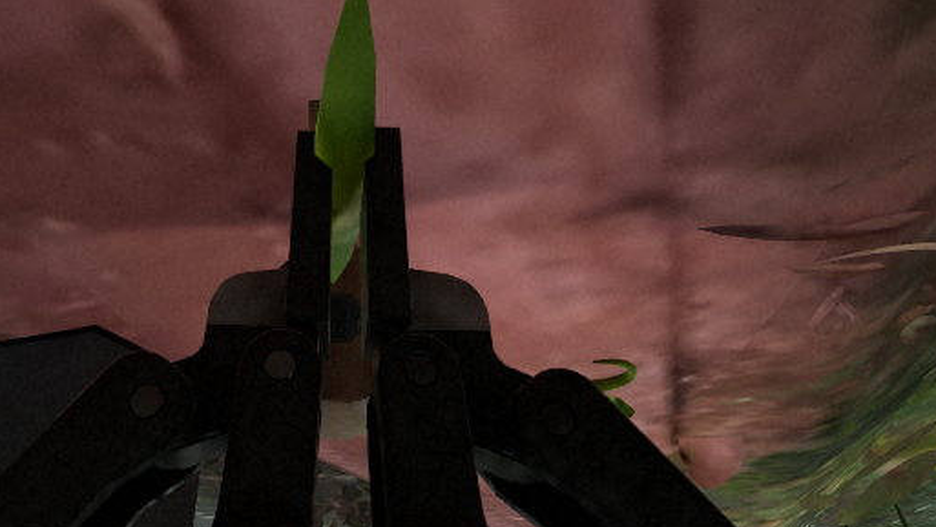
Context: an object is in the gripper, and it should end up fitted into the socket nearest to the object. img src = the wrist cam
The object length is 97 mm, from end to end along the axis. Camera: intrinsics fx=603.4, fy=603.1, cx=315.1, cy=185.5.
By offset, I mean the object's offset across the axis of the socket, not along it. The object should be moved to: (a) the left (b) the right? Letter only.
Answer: b
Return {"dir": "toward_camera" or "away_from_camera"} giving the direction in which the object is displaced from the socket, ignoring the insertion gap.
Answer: {"dir": "away_from_camera"}
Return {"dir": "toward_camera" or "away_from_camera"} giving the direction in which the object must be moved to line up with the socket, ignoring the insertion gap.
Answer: {"dir": "toward_camera"}
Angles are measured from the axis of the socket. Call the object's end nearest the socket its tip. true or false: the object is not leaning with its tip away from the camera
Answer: false
